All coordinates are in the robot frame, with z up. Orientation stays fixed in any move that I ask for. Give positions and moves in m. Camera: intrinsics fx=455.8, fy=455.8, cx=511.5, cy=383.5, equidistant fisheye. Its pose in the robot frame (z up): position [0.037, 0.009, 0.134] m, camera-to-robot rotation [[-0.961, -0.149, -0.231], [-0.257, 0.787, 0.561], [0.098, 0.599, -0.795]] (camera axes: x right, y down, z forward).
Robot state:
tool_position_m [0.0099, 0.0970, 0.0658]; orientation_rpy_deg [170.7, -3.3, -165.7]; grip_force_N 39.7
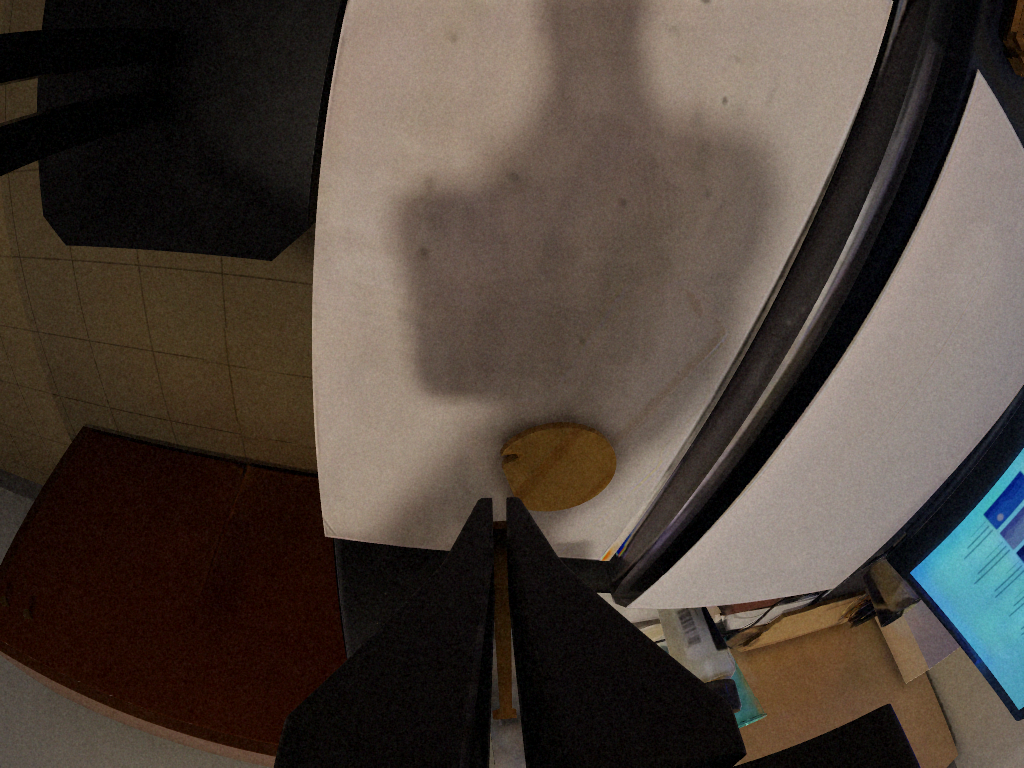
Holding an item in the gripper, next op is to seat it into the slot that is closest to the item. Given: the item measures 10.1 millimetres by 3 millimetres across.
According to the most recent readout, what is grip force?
39.7 N
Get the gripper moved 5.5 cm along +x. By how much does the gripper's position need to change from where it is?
[0.0550, 0.0000, 0.0000]
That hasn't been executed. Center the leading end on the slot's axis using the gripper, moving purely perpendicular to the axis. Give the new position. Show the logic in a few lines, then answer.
Now at [0.0099, 0.0970, 0.0658]
Move by [-0.0033, -0.0012, 0.0002]
x: 0.0099 - 0.0033 = 0.0066
y: 0.0970 - 0.0012 = 0.0958
z: 0.0658 + 0.0002 = 0.0660
Final answer: [0.0066, 0.0958, 0.0660]
